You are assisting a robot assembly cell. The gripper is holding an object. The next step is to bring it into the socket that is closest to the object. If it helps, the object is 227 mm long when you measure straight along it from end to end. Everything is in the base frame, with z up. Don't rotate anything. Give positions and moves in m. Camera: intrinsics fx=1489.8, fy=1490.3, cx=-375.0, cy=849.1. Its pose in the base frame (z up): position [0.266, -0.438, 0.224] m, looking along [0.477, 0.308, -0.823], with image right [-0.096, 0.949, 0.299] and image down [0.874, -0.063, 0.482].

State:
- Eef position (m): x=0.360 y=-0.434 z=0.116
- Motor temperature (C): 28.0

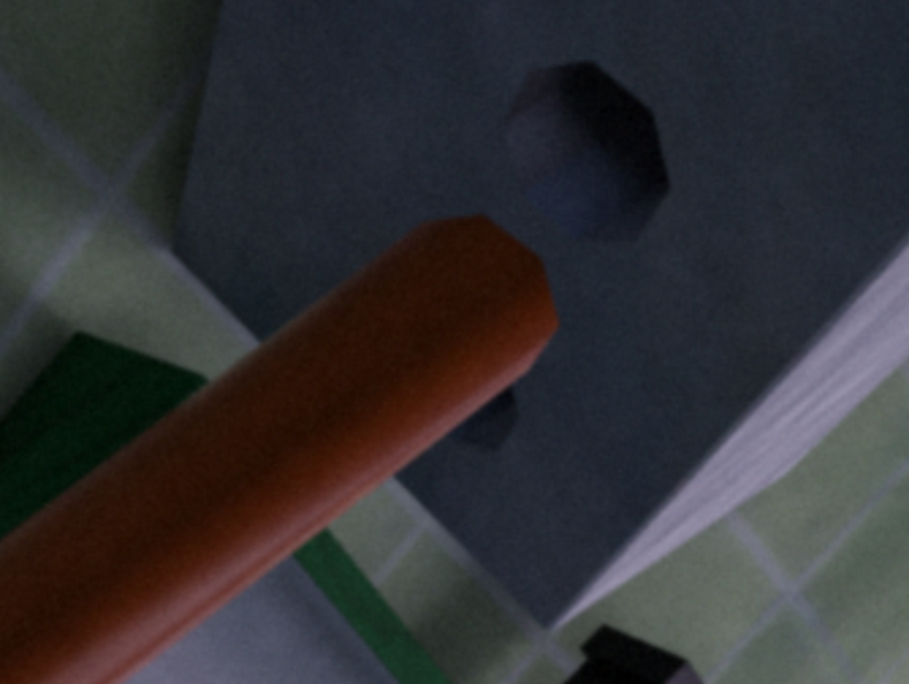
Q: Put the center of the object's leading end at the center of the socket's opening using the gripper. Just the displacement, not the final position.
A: x=-0.012 y=0.016 z=-0.009

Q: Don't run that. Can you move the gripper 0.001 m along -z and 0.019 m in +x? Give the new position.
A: x=0.379 y=-0.434 z=0.115
